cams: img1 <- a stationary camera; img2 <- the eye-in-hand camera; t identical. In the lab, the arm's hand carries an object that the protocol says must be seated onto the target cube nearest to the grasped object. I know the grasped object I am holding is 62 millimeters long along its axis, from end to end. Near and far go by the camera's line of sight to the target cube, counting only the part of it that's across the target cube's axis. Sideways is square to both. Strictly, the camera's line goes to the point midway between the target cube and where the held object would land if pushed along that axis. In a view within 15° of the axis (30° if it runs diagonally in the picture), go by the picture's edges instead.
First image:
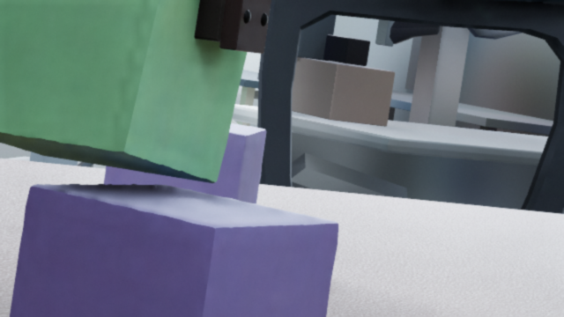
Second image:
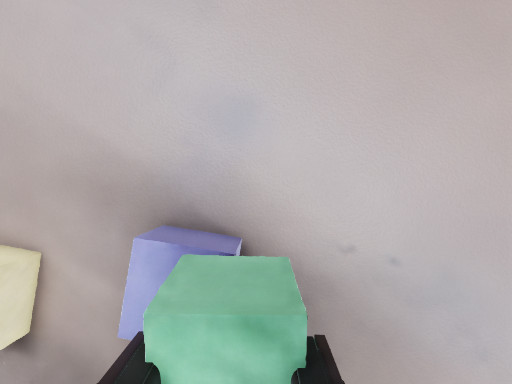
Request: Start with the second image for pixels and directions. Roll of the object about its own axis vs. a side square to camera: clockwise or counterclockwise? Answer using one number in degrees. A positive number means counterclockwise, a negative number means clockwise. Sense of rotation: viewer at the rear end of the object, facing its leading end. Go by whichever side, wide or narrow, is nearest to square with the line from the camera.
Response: 6

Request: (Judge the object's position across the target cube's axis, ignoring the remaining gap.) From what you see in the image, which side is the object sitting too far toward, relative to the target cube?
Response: The right

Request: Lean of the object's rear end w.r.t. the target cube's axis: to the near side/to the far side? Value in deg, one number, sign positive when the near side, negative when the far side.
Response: -7

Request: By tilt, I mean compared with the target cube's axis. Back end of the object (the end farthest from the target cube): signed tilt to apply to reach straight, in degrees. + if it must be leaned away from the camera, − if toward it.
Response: -7°

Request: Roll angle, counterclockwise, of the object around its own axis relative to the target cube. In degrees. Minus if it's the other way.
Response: 9
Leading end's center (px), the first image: (80, 155)
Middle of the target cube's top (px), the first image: (187, 202)
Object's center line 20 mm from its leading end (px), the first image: (94, 83)
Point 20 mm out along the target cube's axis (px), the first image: (198, 127)
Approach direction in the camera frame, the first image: [-0.15, 0.99, 0.07]
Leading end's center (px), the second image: (235, 305)
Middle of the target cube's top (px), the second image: (175, 296)
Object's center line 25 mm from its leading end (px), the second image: (232, 331)
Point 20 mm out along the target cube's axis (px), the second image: (165, 309)
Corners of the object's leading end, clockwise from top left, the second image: (181, 253), (289, 255), (286, 354), (184, 353)
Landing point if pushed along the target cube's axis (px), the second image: (236, 301)
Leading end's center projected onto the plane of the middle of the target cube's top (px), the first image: (76, 180)

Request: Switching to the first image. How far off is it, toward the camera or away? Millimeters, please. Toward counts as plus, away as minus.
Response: -18 mm

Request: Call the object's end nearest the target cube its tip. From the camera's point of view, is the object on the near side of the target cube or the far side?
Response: The far side.
